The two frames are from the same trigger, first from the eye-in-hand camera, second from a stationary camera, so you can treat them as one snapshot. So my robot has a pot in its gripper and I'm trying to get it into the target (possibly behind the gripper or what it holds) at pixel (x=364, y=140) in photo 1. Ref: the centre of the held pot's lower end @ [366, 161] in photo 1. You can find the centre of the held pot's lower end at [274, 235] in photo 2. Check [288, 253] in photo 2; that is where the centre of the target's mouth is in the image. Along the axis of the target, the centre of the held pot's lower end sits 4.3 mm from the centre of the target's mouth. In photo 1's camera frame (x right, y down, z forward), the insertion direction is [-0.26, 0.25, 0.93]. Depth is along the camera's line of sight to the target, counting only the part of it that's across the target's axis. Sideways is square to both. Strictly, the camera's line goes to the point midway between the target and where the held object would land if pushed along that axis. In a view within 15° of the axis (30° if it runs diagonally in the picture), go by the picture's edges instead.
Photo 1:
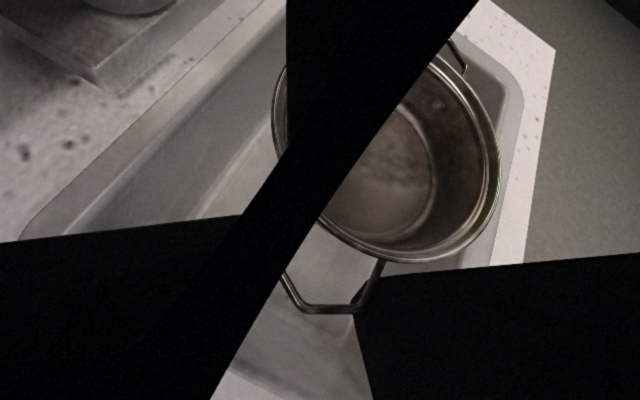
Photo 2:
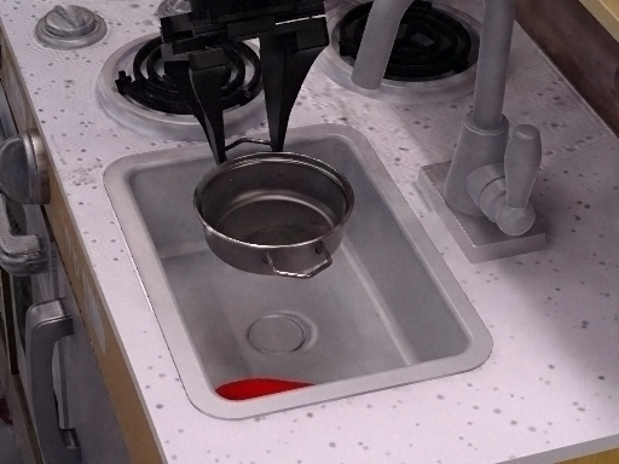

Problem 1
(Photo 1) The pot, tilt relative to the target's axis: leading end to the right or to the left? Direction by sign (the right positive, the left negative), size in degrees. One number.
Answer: -1
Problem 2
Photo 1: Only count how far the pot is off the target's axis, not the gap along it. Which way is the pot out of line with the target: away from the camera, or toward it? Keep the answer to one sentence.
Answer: It is out of line toward the camera.
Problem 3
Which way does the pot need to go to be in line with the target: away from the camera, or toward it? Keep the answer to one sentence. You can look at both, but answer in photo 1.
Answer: It needs to go away from the camera.
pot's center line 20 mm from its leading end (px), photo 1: [387, 143]
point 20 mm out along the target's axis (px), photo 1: [383, 118]
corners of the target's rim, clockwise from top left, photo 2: [120, 168], [344, 130], [480, 349], [218, 405]
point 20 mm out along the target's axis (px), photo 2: [289, 228]
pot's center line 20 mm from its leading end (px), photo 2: [273, 210]
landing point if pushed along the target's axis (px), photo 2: [273, 241]
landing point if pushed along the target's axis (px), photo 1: [362, 164]
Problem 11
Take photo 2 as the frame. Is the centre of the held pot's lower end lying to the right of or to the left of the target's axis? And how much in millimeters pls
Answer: 9.4 mm left
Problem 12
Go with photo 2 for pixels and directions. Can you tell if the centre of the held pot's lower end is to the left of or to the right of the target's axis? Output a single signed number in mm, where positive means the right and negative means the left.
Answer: -9.4
